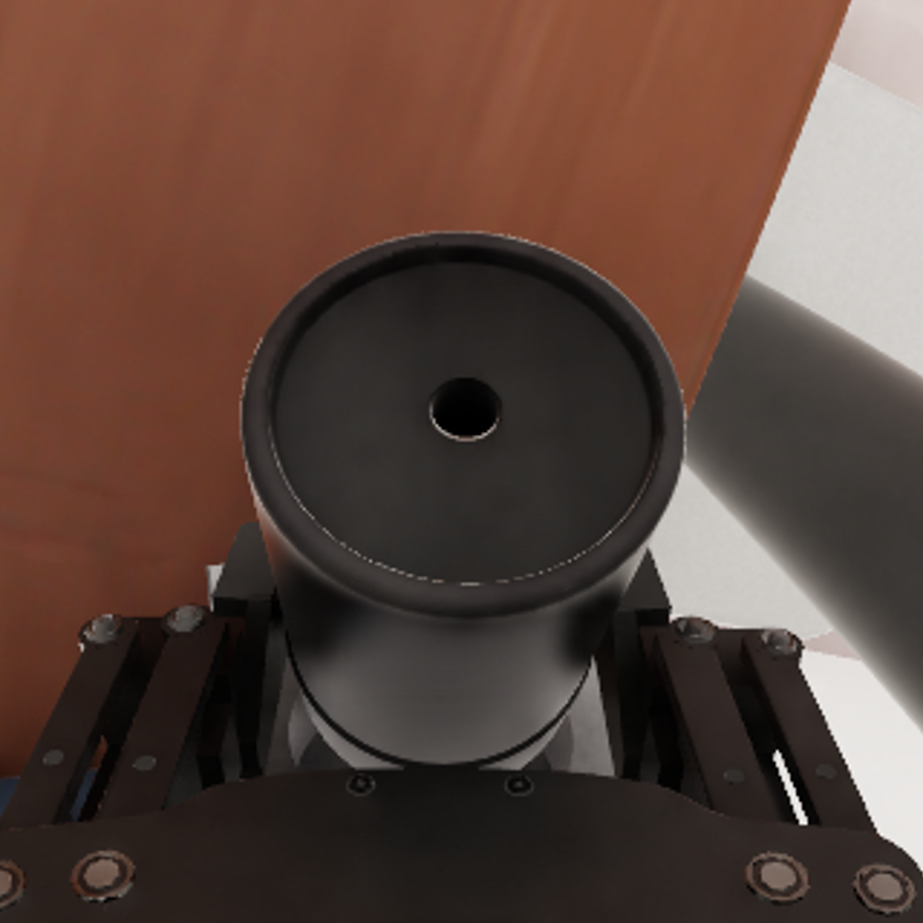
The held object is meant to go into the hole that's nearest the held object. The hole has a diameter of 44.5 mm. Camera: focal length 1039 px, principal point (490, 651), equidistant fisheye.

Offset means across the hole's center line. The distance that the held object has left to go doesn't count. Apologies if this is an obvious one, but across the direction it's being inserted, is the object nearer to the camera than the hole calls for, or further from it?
further

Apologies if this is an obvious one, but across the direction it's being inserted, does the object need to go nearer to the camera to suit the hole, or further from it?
nearer

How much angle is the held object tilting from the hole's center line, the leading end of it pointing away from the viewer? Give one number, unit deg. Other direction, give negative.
+26
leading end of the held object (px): (437, 656)
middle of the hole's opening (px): (432, 728)
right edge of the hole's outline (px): (573, 741)
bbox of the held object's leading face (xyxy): [297, 529, 575, 794]
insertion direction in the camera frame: [-0.10, 0.69, 0.71]
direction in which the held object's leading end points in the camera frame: [-0.08, 0.30, 0.95]
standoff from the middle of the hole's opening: 9 mm
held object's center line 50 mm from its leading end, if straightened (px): (464, 374)
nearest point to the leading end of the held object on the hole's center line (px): (435, 688)
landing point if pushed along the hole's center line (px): (433, 696)
